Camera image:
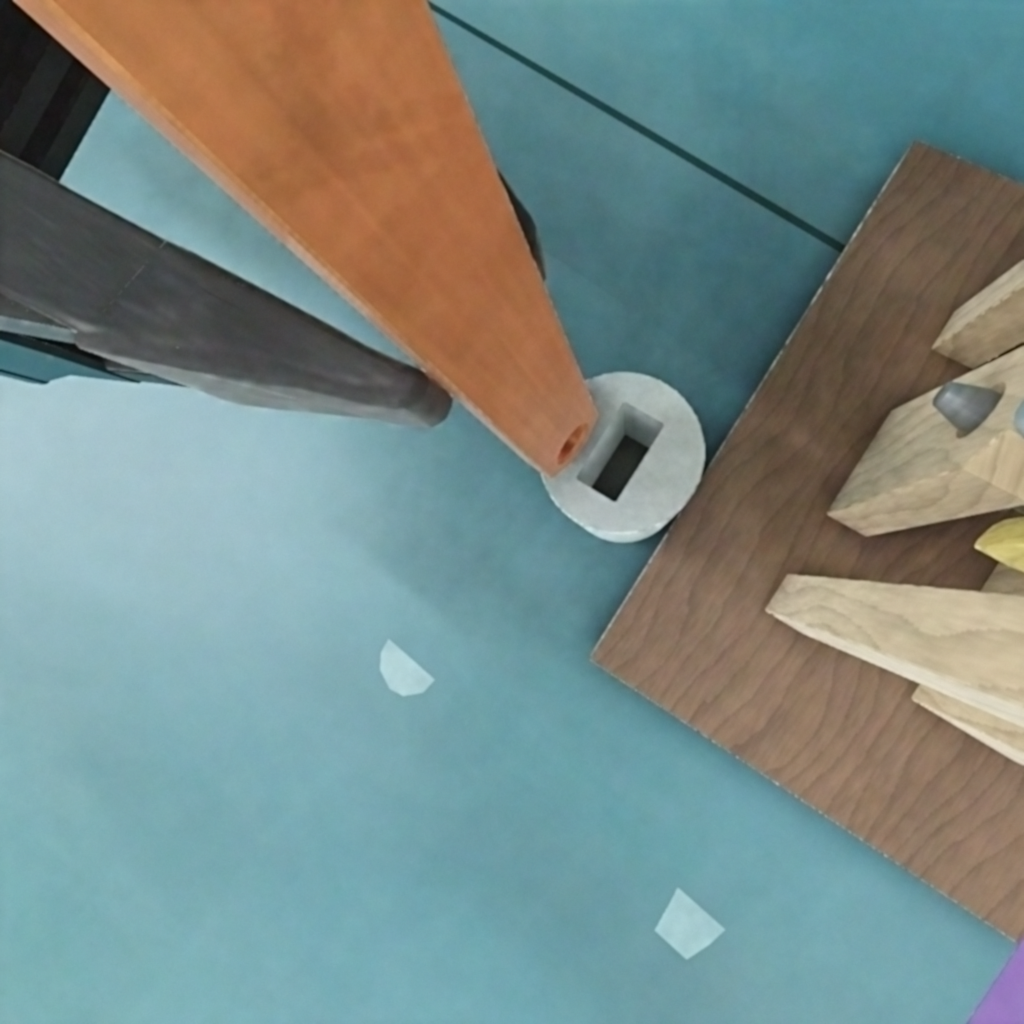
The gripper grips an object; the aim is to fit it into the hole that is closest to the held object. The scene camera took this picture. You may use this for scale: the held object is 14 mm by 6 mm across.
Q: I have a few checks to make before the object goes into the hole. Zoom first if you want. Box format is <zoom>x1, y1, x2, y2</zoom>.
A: <zoom>430, 310, 780, 660</zoom>
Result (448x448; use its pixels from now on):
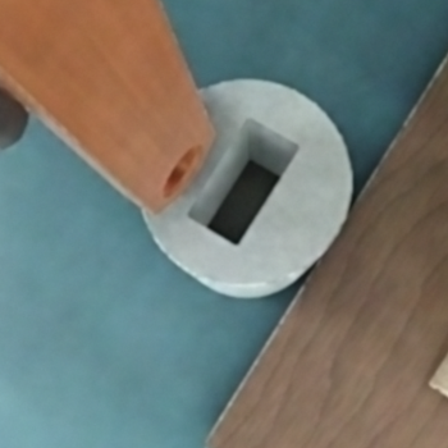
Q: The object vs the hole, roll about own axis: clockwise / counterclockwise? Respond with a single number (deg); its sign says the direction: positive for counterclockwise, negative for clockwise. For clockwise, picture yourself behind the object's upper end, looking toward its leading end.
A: -4
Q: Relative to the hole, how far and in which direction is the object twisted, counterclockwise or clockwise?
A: It's twisted 4° clockwise.
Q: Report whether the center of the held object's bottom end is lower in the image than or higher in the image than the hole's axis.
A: Higher
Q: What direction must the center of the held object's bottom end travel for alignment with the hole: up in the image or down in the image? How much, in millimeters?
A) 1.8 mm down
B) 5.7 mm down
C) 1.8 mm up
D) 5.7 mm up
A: A
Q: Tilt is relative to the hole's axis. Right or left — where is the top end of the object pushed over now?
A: It is pushed over to the left.
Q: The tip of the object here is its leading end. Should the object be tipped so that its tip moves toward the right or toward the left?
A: Its tip should move toward the left.
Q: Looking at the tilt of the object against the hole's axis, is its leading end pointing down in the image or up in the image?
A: Down
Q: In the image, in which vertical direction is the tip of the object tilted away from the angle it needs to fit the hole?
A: Down
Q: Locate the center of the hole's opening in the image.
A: [242, 181]
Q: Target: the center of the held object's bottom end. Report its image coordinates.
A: [173, 170]
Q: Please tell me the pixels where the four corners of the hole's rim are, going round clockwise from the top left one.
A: [248, 116], [301, 146], [237, 247], [185, 215]
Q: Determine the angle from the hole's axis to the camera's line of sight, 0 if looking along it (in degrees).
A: 10°
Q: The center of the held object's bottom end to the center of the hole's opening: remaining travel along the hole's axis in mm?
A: Unclear from nearly end-on: about 0 to 4 mm. A look from the side would help.
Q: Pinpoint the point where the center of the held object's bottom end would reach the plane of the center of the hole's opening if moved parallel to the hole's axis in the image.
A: [173, 171]
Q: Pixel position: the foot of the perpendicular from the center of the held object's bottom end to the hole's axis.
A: [242, 180]
